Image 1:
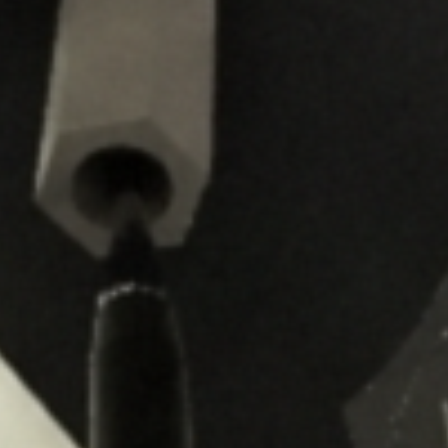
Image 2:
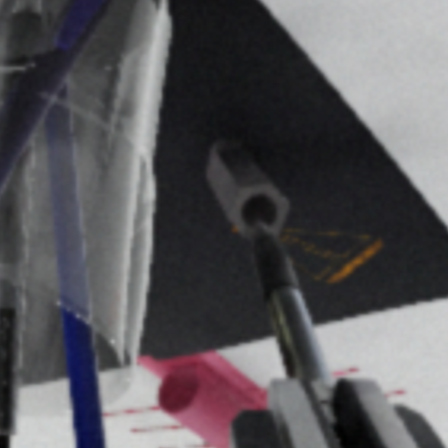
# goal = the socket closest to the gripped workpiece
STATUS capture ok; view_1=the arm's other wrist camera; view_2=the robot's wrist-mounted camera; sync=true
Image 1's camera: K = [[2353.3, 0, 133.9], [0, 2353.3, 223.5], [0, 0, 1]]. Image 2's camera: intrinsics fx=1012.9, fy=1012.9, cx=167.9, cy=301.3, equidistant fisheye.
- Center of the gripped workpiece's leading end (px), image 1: (129, 198)
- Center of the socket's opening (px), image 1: (121, 188)
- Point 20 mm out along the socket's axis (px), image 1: (111, 306)
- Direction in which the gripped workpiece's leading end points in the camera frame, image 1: [-0.03, -0.56, 0.83]
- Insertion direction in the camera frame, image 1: [0.04, -0.57, 0.82]
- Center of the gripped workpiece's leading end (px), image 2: (257, 223)
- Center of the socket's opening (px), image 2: (259, 212)
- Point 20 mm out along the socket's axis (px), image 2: (271, 230)
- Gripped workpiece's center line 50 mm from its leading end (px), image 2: (276, 277)
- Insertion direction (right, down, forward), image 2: [-0.07, -0.32, 0.94]
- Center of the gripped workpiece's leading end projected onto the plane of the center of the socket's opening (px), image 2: (255, 219)
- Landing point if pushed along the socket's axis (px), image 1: (131, 171)
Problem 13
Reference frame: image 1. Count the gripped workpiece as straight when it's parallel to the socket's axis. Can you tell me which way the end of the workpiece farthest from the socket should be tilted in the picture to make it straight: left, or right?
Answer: Left
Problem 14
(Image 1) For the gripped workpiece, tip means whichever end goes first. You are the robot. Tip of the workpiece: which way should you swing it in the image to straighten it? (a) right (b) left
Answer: a
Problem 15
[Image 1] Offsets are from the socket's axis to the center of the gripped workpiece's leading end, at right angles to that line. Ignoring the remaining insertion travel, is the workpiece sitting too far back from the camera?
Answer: No.
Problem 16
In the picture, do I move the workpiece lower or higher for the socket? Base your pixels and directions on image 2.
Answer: Move it higher in the picture.
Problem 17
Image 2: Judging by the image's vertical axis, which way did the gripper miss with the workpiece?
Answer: Down
